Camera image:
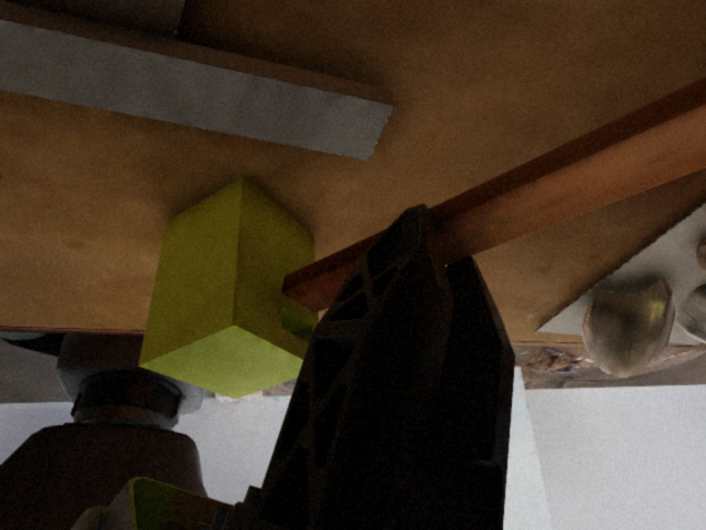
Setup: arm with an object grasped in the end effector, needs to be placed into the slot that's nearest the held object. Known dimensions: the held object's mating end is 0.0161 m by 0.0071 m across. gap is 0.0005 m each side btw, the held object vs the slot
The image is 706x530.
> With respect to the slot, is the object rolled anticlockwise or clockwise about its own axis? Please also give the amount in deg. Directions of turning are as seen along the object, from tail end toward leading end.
7° clockwise
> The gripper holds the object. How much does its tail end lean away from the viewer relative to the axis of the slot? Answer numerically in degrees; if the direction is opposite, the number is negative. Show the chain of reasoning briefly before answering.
If it were straight, the object would be seen about 60° from end-on
It's seen about 45° from end-on
Its tail end leans 60 - 45 = 15° toward the viewer, so its leading end points away from the viewer
Answer: -15
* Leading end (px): (300, 294)
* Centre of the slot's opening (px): (297, 326)
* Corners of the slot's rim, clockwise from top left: (281, 306), (312, 324), (312, 345), (281, 327)
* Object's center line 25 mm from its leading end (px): (354, 271)
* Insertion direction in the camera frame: [-0.85, 0.37, 0.38]
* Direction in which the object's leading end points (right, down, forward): [-0.73, 0.32, 0.60]
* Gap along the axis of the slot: 5.0 mm
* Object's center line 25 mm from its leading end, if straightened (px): (363, 267)
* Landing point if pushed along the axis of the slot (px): (289, 299)
